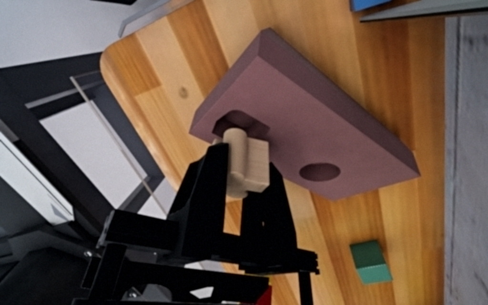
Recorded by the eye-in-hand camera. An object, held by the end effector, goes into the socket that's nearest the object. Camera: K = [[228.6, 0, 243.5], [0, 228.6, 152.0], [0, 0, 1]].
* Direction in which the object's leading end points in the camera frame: [0.04, -0.84, 0.54]
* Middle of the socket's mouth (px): (239, 130)
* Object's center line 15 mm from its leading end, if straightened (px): (234, 168)
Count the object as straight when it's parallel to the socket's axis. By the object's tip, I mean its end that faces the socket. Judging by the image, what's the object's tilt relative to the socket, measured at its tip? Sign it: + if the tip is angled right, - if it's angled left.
-4°
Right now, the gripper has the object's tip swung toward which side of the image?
Left
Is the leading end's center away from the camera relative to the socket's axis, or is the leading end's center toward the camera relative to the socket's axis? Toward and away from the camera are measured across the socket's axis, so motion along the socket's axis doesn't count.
Away
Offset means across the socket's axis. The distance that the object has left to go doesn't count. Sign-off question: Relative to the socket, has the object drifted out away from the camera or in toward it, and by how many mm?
Out away from the camera, 1.6 mm
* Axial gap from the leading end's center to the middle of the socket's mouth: 9.7 mm
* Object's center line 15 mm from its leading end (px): (236, 168)
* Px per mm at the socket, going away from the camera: 1.1
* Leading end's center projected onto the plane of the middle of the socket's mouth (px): (240, 132)
